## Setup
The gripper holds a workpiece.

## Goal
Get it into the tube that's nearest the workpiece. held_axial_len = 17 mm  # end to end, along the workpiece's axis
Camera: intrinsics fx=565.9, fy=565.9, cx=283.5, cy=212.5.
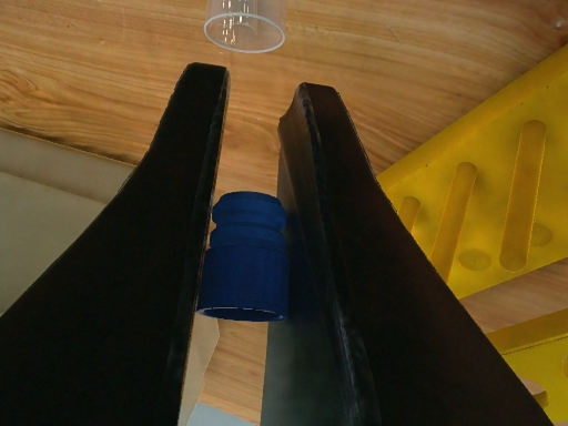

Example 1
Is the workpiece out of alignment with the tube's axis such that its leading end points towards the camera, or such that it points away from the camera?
Away
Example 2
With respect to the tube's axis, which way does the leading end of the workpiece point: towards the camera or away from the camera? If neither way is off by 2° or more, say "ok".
Away
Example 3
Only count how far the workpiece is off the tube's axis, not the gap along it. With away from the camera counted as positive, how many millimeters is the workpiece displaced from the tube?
3.9 mm
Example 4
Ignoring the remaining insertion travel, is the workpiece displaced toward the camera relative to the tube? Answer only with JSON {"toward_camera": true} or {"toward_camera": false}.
{"toward_camera": false}
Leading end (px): [250, 202]
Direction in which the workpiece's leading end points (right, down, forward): [0.05, -0.95, 0.32]
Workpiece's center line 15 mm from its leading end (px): [242, 302]
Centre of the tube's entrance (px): [244, 35]
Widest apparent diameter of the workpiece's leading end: 74 px
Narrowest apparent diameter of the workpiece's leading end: 25 px
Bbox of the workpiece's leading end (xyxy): [213, 188, 287, 214]
